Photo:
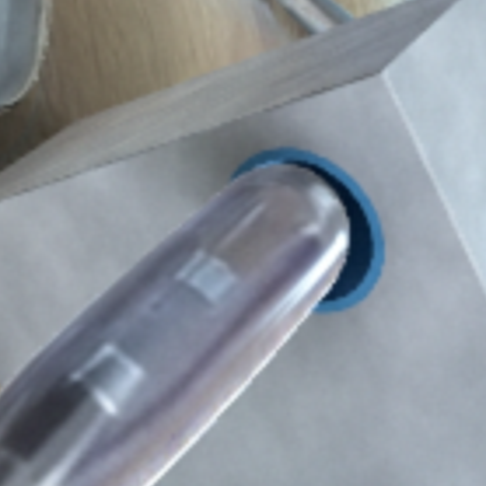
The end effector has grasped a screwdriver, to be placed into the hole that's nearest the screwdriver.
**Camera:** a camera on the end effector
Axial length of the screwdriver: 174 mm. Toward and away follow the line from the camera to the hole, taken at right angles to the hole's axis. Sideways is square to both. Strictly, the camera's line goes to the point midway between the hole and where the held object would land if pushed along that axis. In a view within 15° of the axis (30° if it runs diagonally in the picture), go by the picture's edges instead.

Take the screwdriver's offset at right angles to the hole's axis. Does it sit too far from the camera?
No.
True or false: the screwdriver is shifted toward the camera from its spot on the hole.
True
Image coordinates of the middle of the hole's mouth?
x=301, y=231
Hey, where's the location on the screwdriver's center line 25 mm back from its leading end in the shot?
x=205, y=307
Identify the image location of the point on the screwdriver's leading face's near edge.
x=333, y=180
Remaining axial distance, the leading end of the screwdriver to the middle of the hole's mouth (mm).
3.5 mm
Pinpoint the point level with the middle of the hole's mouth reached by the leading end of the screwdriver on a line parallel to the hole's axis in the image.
x=310, y=204
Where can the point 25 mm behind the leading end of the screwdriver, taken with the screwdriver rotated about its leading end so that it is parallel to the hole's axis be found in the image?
x=204, y=310
